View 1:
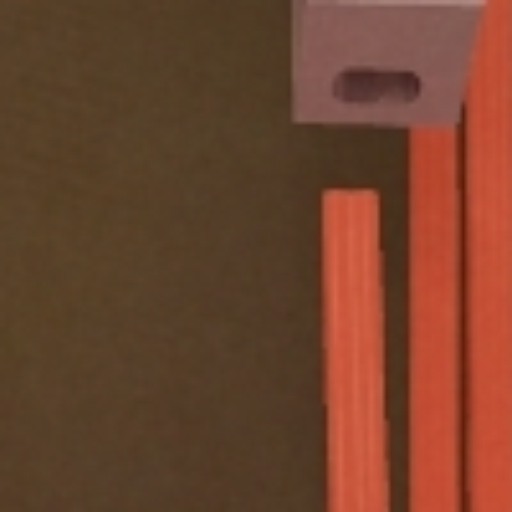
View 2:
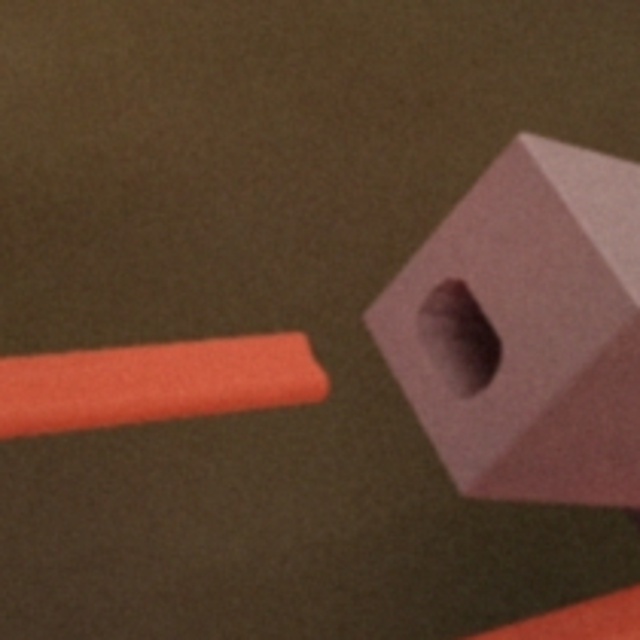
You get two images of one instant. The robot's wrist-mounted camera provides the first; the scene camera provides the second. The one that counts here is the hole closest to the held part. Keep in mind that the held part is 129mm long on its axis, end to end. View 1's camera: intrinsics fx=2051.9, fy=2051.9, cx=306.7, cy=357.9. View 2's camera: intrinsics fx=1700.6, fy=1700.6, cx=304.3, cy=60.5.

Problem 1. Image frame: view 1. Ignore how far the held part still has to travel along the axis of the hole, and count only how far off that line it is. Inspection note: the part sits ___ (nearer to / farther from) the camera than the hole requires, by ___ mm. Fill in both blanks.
Farther from, 7.8 mm
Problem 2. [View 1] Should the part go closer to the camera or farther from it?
Closer
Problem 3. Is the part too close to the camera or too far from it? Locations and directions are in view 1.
Too far
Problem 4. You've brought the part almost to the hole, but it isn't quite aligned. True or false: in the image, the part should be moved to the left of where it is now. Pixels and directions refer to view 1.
False
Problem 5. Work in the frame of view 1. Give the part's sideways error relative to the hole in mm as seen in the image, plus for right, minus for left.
-3.5 mm
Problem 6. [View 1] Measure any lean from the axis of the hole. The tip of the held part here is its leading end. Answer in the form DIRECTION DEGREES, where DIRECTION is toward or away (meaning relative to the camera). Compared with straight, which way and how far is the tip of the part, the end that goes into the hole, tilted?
toward 14
